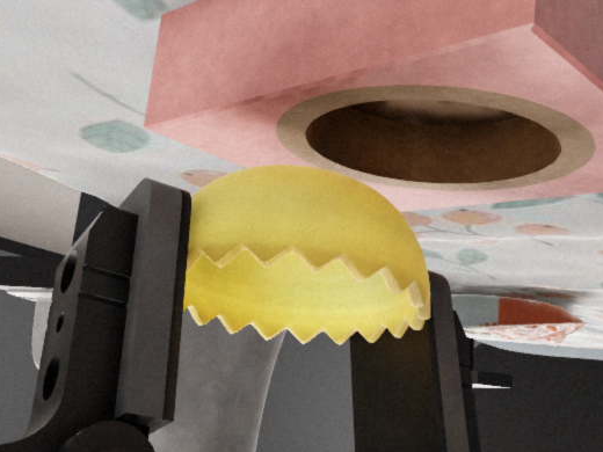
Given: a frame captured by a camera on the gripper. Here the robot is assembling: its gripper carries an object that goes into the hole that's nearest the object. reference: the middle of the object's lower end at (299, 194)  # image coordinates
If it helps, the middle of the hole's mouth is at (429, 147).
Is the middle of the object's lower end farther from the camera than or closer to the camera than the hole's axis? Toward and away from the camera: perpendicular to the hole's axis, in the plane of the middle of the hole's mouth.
Closer

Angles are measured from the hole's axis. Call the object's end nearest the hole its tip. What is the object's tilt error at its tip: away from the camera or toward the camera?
The tip is off by 9° away from the camera.

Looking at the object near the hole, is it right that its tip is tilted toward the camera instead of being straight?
No

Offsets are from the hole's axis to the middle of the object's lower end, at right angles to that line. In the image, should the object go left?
No

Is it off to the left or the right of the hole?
left

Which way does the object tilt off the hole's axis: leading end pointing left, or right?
Left

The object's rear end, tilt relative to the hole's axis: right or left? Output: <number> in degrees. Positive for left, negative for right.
-2

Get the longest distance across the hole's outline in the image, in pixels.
255 px

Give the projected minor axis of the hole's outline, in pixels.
83 px

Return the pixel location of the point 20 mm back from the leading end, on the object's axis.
(288, 302)

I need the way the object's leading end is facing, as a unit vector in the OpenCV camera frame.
[0.10, -0.93, 0.35]

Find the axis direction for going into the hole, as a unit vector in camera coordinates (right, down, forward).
[0.12, -0.97, 0.19]

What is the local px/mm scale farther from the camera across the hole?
1.8

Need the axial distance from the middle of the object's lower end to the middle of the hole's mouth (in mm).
12.7 mm

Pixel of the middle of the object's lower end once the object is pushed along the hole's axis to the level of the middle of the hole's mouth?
(307, 126)
